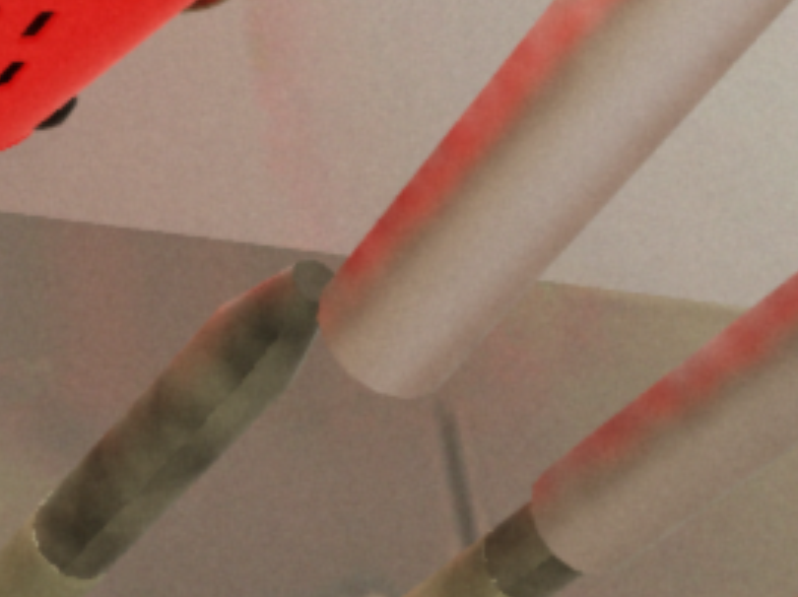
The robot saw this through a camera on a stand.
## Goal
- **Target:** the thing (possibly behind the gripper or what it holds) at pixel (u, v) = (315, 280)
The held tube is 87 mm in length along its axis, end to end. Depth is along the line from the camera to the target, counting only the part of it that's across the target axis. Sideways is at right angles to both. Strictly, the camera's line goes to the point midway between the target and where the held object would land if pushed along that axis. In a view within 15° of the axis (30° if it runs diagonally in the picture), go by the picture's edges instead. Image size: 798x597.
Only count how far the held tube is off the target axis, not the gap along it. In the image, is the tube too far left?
No
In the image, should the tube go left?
Yes
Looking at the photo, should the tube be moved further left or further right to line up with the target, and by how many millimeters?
Further left, 6.8 mm
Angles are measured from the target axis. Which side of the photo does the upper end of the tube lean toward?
The left.
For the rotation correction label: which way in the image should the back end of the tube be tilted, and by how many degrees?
Right, 3.6°
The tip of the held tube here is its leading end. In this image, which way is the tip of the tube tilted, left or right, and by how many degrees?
Right, 3.6 degrees
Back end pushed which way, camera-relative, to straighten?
Toward the camera.
